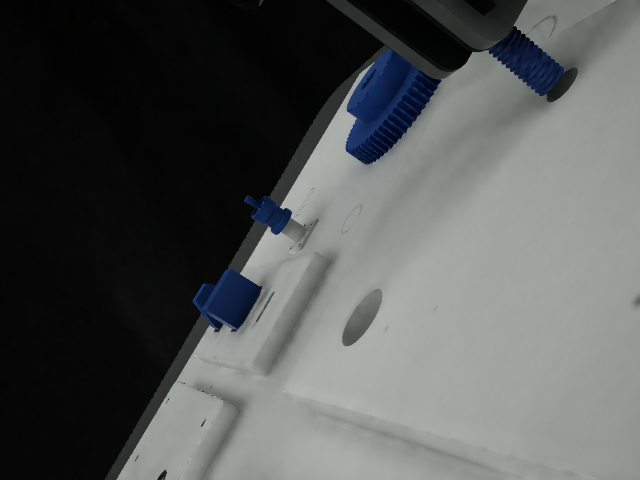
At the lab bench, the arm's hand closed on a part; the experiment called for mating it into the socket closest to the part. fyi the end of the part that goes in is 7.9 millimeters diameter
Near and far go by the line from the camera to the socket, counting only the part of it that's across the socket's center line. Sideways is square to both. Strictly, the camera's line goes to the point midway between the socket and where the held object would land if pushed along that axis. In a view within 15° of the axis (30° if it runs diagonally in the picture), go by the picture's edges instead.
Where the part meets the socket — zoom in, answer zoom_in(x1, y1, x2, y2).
zoom_in(440, 0, 580, 140)
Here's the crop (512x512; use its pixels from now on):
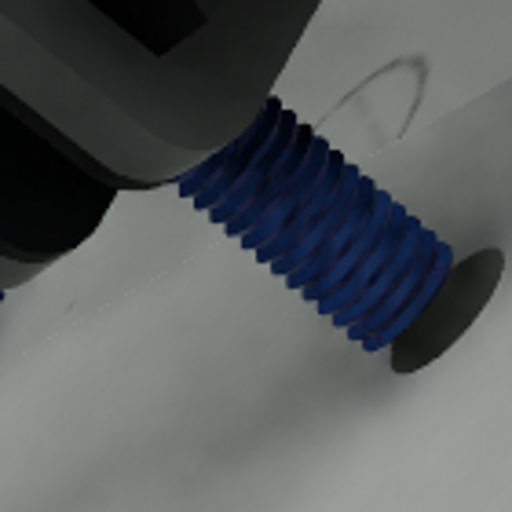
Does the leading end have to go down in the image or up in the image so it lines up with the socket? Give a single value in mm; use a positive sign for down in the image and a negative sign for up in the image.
-0.9
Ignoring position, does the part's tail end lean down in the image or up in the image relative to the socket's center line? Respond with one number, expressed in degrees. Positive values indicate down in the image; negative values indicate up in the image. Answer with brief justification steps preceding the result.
Leading end at (408, 300)
10 mm back along its center line: (287, 197)
If it were straight, that would be at (285, 203)
The difference has a component of 5.5 px up in the image
At about 17.55 px/mm, that's 5.5 / 17.55 = 0.3 mm
Its tail end leans asin(0.3 / 10) = 2° that way, so its leading end points down in the image
Final answer: -2
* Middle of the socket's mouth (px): (445, 310)
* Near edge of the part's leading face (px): (424, 313)
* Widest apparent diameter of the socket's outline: 156 px
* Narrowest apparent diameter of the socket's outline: 53 px
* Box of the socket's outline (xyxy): [390, 248, 501, 372]
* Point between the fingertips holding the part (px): (86, 37)
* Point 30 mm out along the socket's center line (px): (64, 7)
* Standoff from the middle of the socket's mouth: 1.5 mm
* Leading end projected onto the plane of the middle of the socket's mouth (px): (426, 314)
